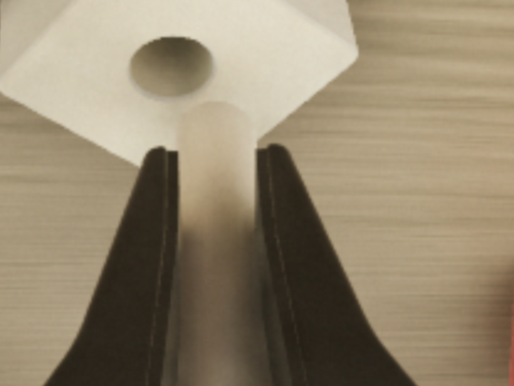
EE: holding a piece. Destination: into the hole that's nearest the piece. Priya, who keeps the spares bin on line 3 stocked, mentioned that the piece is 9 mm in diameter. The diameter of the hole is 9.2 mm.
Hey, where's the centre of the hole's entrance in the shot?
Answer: (172, 72)
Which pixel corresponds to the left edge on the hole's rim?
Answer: (129, 76)
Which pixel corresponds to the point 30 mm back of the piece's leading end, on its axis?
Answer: (221, 312)
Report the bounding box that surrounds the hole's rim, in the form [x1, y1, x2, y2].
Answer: [128, 39, 214, 103]
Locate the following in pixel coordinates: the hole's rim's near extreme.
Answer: (168, 39)
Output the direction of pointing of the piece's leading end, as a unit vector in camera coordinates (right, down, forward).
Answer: [0.00, -0.52, 0.85]
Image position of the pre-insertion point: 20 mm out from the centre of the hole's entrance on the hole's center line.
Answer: (183, 206)
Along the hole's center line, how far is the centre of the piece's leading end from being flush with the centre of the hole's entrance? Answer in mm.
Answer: 5.8 mm
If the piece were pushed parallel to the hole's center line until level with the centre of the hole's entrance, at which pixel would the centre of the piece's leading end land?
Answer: (210, 98)
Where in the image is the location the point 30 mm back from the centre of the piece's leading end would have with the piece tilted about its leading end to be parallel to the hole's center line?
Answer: (239, 359)
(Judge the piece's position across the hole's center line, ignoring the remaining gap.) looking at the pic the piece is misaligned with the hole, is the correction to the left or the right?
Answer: to the left
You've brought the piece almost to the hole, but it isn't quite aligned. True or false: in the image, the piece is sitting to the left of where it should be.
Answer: False
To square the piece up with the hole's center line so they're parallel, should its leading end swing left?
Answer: yes
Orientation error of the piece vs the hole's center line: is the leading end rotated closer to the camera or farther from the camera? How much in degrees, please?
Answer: farther, 12.4°
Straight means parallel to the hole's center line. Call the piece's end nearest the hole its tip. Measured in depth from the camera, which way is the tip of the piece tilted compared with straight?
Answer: Away from the camera
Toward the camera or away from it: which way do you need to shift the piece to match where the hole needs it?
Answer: Toward
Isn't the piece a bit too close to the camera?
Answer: No
